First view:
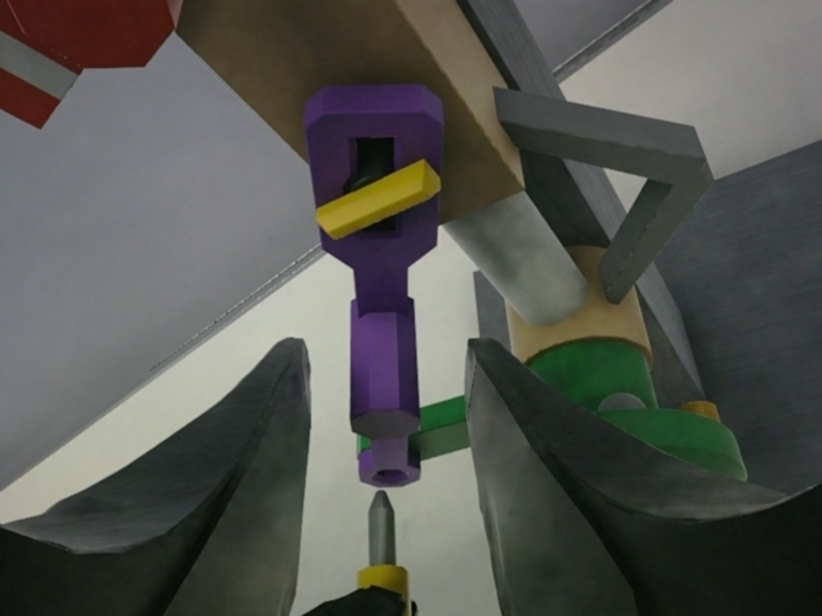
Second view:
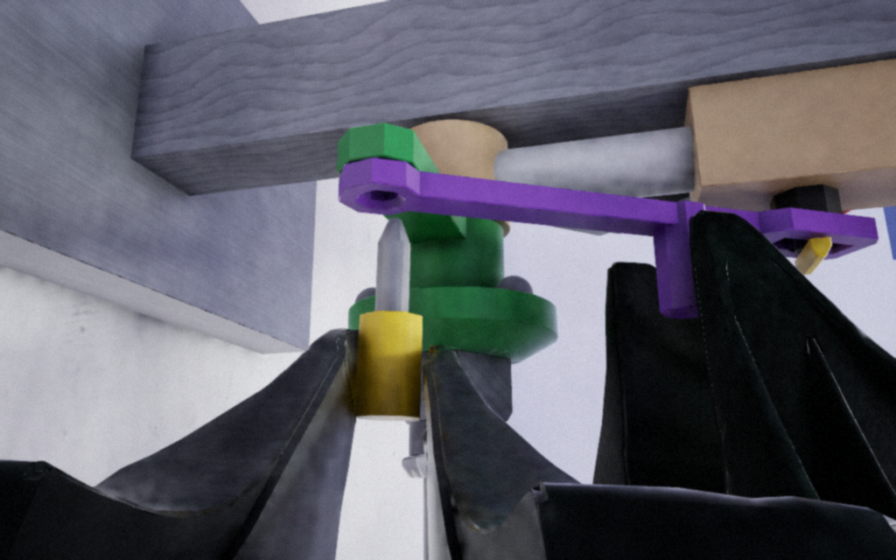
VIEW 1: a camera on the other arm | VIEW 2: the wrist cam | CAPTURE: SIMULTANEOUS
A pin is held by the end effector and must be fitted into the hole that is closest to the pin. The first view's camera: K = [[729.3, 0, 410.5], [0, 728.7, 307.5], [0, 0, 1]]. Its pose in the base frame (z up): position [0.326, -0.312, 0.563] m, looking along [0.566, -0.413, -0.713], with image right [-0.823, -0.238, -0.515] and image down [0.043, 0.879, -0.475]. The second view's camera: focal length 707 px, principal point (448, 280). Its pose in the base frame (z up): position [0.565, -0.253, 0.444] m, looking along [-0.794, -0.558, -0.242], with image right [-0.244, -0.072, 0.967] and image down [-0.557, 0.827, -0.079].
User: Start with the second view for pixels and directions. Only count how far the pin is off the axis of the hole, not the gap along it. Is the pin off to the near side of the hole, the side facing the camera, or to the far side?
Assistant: near

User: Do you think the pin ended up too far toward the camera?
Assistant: Yes

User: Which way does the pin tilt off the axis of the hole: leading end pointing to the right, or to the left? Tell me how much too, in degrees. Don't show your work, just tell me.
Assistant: 1.1° right
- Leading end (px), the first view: (380, 490)
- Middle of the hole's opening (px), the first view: (389, 476)
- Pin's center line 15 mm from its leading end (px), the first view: (382, 544)
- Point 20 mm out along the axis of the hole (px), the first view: (392, 545)
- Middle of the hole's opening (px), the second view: (380, 199)
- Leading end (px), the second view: (395, 219)
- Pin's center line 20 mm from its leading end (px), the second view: (392, 308)
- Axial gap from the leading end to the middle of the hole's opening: 5.4 mm
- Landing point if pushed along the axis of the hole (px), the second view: (395, 196)
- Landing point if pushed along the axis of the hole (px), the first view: (380, 472)
